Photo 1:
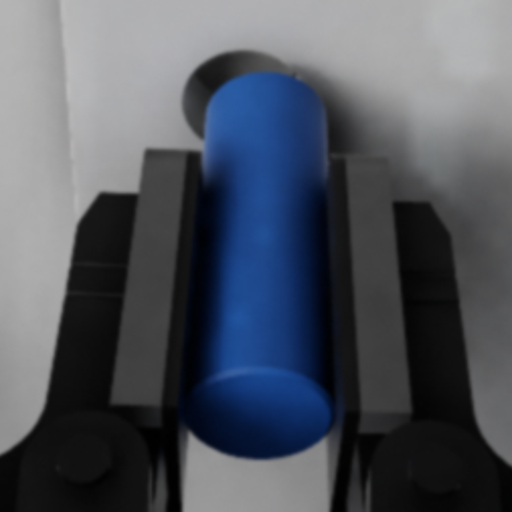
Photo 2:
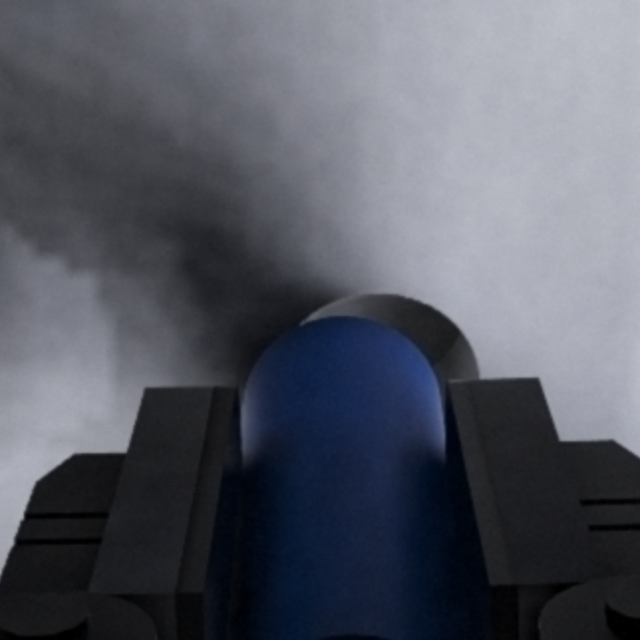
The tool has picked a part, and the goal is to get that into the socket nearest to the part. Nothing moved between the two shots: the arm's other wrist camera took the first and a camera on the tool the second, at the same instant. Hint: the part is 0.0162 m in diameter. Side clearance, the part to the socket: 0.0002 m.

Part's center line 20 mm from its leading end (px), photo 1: (263, 221)
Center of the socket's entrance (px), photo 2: (377, 383)

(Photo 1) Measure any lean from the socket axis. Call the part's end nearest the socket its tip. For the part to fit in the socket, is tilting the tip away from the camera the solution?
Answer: Yes

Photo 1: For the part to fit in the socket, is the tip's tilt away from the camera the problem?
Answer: No
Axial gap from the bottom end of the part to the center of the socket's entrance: 0.0030 m
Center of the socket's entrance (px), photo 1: (244, 104)

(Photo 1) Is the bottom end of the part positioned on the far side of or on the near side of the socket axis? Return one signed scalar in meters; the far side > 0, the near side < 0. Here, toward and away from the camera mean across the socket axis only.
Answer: -0.0001
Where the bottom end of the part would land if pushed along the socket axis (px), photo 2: (341, 385)
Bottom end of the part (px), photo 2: (342, 405)
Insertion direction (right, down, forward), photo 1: [0.00, -0.58, 0.82]

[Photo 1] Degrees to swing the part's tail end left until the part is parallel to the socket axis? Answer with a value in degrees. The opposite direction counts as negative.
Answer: -1
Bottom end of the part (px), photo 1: (266, 116)
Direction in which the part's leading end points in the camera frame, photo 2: [-0.01, -0.25, 0.97]
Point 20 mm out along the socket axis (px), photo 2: (382, 525)
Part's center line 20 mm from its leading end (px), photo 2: (345, 523)
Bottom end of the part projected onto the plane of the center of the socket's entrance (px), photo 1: (266, 104)

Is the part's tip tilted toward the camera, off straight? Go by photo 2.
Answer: No.
